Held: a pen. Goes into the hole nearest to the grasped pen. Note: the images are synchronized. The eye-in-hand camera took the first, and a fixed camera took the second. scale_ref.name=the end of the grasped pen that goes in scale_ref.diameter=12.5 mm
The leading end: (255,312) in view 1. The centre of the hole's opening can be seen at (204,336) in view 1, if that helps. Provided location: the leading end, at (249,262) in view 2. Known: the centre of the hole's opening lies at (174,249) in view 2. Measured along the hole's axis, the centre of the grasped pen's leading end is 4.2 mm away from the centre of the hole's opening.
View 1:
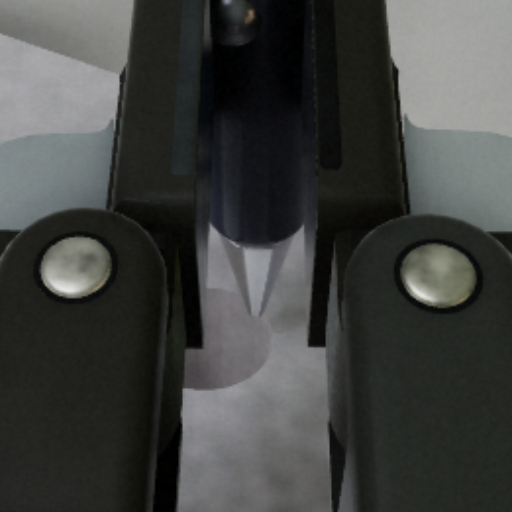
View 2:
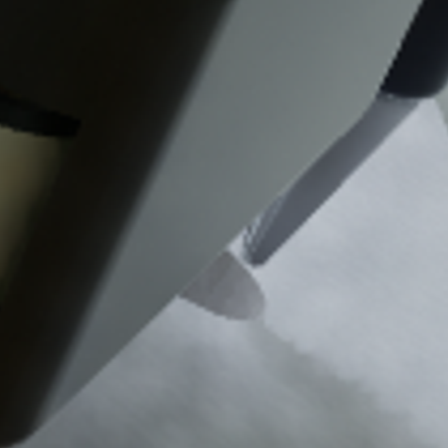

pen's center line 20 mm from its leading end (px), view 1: (256,209)
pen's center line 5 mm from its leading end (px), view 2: (279,212)
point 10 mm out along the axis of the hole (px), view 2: (243,153)
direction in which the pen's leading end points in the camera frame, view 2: [-0.45, 0.77, 0.45]
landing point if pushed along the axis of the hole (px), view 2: (220,302)
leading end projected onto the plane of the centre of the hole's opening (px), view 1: (255,335)
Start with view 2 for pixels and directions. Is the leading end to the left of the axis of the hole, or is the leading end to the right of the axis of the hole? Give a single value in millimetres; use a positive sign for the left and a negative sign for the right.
-5.5
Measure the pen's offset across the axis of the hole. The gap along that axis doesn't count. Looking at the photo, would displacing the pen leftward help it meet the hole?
Yes
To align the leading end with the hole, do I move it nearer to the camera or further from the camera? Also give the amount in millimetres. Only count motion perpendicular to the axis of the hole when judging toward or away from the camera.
4.0 mm further
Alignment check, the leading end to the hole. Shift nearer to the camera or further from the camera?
further
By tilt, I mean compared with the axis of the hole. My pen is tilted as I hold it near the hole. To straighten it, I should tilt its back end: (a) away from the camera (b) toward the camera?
a
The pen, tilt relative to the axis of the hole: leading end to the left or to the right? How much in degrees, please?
5 deg right
